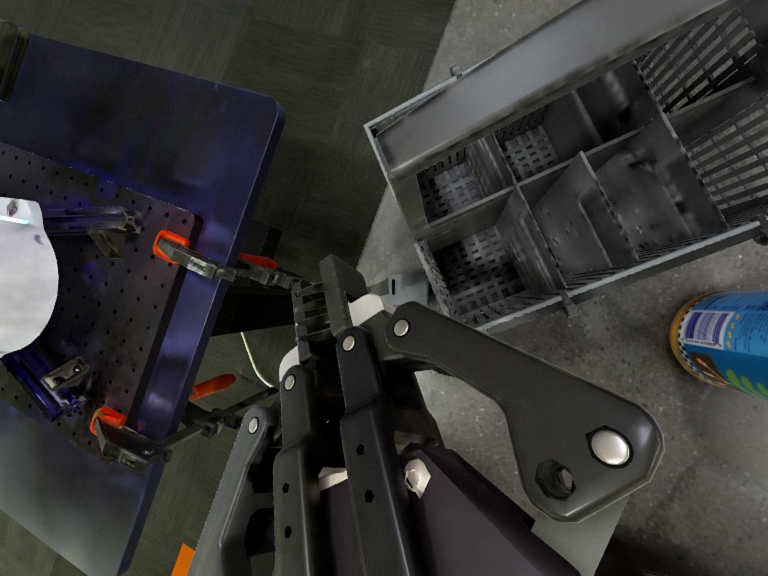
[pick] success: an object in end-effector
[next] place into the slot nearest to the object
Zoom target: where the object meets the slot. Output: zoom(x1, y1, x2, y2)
zoom(340, 250, 440, 350)
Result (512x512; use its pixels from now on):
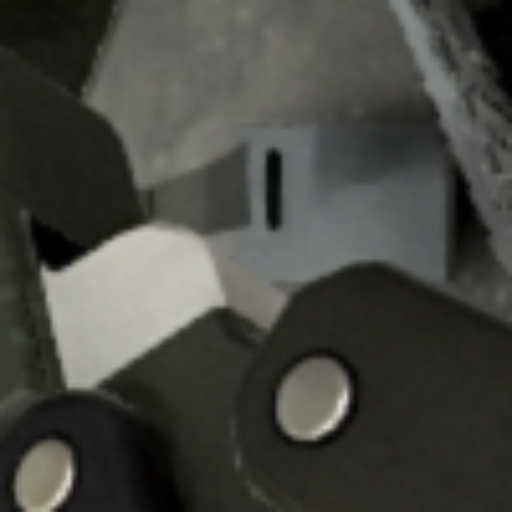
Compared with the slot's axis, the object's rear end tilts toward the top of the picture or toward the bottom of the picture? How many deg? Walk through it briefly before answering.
Leading end at x=244, y=184
50 mm back along its center line: x=183, y=203
If it were straight, that would be at x=171, y=164
The difference has a component of 38.2 px toward the bottom of the picture
At about 7.45 px/mm, that's 38.2 / 7.45 = 5.1 mm
Its rear end leans asin(5.1 / 50) = 6° that way, so its leading end points toward the top of the picture
Answer: 6° down
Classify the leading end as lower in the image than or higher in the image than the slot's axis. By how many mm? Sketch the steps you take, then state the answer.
Leading end at x=244, y=184, slot at x=273, y=189
Gap along the axis ≈ 28.8 mm
Pushed straight in, it lands at x=275, y=192
Its miss has a component of 2.6 px toward the bottom of the picture
Scale that way ≈ 5.45 px/mm
Offset = 2.6 / 5.45 = 0.5 mm
Answer: 0.5 mm lower
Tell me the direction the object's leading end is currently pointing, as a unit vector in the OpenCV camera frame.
[0.18, -0.06, 0.98]
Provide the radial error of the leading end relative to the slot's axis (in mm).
0.7
